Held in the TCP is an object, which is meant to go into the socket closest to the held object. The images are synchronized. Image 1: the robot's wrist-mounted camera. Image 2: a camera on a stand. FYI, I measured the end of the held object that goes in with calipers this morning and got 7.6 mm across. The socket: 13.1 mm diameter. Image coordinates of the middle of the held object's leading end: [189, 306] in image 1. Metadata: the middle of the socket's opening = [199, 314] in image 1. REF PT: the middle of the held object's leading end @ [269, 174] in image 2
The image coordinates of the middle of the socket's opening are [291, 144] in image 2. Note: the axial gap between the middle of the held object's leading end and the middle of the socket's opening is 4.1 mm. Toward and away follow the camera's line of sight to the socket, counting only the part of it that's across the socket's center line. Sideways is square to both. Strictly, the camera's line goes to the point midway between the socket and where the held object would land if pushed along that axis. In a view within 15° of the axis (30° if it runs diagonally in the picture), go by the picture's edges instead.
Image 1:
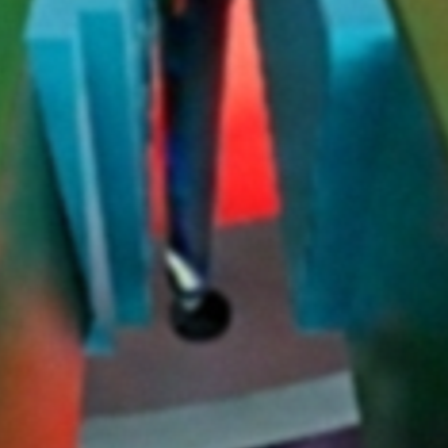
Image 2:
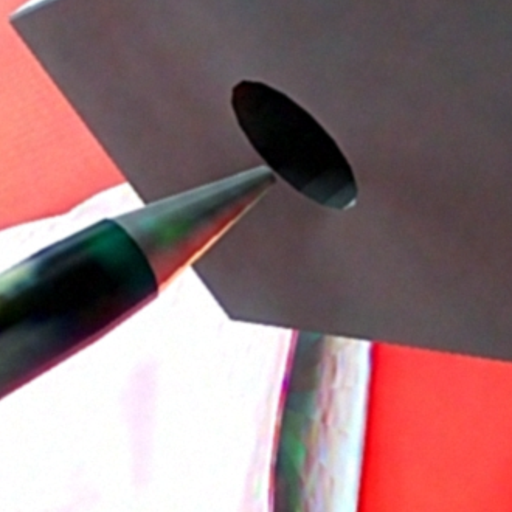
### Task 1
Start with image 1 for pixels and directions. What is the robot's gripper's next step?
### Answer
Swing the object's back end 7° away from the camera, pivoting on its leading end. Move the object 1.9 mm right. Then push it straight in.

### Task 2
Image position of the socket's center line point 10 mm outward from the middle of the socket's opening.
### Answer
[199, 292]

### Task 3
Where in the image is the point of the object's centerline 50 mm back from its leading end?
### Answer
[190, 203]

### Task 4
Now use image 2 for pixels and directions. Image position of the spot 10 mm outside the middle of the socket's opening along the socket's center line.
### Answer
[203, 215]

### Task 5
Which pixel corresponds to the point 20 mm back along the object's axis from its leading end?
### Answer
[66, 295]

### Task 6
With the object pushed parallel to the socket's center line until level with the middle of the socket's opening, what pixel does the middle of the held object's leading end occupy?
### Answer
[305, 145]

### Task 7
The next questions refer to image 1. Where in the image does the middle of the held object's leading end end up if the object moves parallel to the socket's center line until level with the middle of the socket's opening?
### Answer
[189, 314]

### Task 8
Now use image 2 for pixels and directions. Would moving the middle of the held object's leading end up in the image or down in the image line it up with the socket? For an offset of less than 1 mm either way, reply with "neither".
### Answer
neither

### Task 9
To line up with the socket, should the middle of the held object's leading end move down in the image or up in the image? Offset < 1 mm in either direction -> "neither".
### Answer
neither
